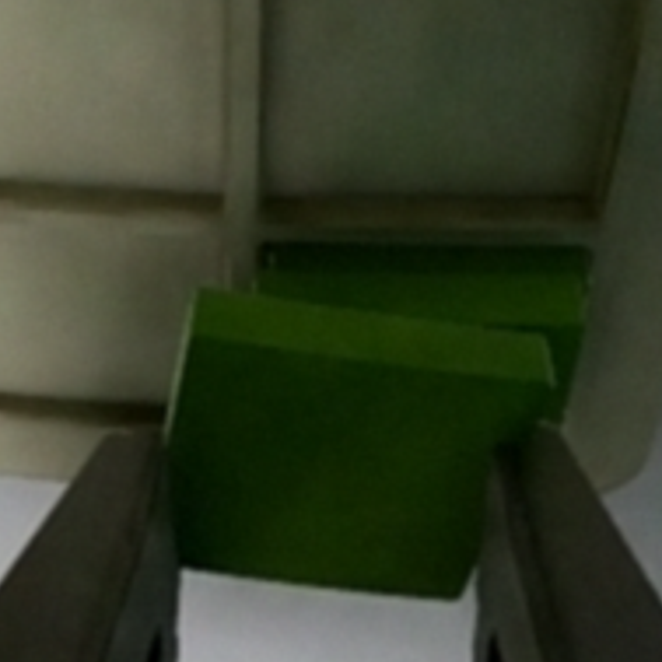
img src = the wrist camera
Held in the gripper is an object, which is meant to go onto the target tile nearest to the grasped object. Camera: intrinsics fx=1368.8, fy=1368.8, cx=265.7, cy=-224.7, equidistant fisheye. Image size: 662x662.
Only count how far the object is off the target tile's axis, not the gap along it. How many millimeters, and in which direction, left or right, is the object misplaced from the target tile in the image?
6 mm, left
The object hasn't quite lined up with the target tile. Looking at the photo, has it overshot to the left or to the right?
It has overshot to the left.
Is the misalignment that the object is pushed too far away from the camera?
No
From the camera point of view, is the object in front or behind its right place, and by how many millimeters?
In front, 6 mm
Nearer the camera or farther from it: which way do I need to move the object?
Farther from it.
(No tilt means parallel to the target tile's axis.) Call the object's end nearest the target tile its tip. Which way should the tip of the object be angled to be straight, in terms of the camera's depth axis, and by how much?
Toward the camera, 9°
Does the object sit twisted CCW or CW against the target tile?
It sits twisted 10° CW.
